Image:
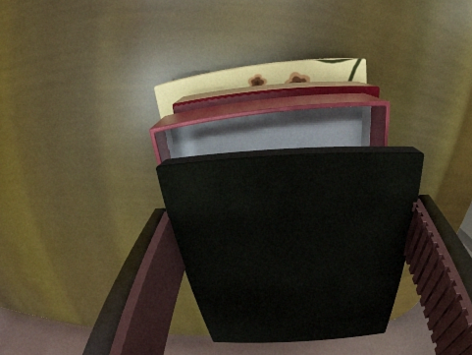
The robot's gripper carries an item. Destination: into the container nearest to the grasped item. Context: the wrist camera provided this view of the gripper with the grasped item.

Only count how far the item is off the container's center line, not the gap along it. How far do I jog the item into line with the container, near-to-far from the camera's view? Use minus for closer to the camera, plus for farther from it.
-7.8 mm
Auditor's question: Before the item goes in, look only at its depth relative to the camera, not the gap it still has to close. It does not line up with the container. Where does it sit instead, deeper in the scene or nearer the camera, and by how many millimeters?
Deeper in the scene, 7.8 mm
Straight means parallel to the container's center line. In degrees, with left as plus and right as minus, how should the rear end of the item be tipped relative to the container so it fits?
-9°
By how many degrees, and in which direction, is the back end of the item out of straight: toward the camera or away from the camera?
6°, toward the camera
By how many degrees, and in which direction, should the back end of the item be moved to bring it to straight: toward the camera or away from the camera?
6°, away from the camera
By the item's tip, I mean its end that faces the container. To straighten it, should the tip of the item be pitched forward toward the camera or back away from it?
The tip should be pitched forward toward the camera.
